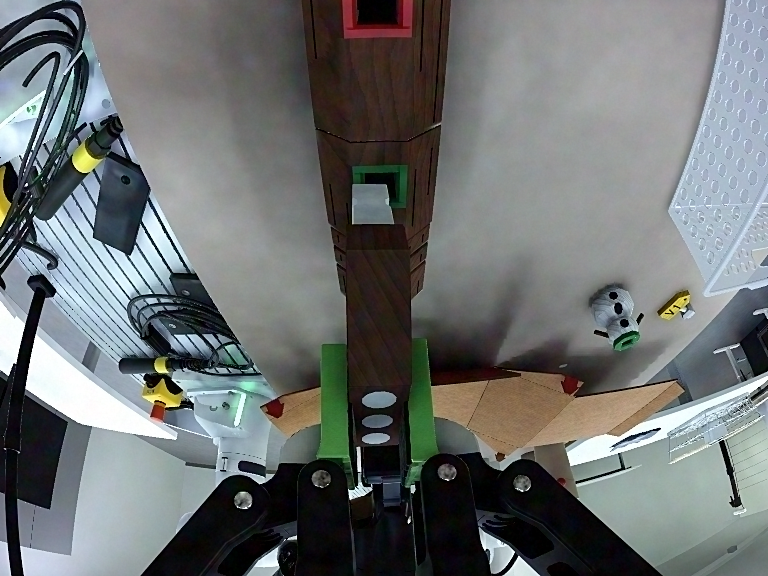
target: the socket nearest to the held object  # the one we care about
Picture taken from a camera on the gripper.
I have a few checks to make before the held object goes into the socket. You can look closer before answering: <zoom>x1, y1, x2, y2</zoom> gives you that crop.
<zoom>270, 140, 440, 310</zoom>
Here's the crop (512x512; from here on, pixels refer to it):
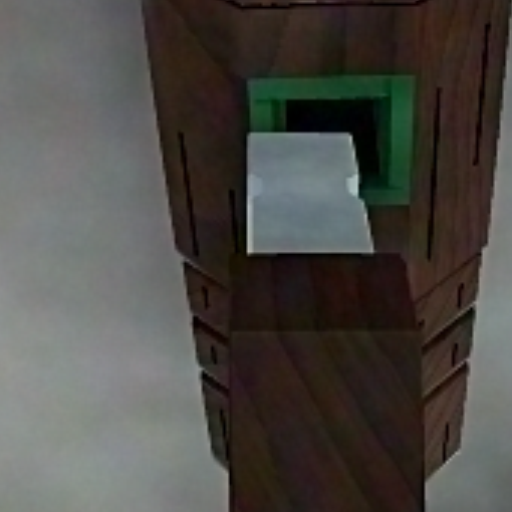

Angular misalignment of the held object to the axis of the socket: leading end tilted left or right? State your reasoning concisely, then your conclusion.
Leading end at (297, 164)
50 mm back along its center line: (323, 444)
If it were straight, that would be at (304, 498)
The difference has a component of 22.6 px right
At about 11.53 px/mm, that's 22.6 / 11.53 = 2.0 mm
Its tail end leans asin(2.0 / 50) = 2° that way, so its leading end points left
Answer: Left

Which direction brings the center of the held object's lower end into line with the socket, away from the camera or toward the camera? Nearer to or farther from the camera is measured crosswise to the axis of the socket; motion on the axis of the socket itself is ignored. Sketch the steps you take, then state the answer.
Leading end at (297, 164), socket at (332, 144)
Gap along the axis ≈ 10.4 mm
Pushed straight in, it lands at (296, 117)
Its miss has a component of 28.2 px toward the camera
Scale that way ≈ 6.3 px/mm
Offset = 28.2 / 6.3 = 4.5 mm
Answer: Away

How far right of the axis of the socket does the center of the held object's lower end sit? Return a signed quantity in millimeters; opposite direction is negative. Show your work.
Leading end at (297, 164), socket at (332, 144)
Gap along the axis ≈ 10.4 mm
Pushed straight in, it lands at (296, 117)
Its miss has a component of 34.9 px left
Scale that way ≈ 7.72 px/mm
Offset = 34.9 / 7.72 = 4.5 mm
Answer: -4.5

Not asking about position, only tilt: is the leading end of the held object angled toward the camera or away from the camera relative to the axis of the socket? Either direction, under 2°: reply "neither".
Away

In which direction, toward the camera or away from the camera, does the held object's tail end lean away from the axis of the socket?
Toward

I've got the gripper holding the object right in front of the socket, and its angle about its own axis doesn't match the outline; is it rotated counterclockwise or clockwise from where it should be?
It's rotated 4° clockwise from where it should be.

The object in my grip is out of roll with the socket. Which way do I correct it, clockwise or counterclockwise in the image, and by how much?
Counterclockwise, by 4°.

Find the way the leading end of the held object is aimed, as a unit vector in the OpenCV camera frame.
[-0.08, -0.68, 0.73]

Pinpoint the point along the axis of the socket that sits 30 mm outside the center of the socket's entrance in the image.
(341, 299)

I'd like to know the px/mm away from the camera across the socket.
6.2

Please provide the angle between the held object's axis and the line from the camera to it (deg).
28°
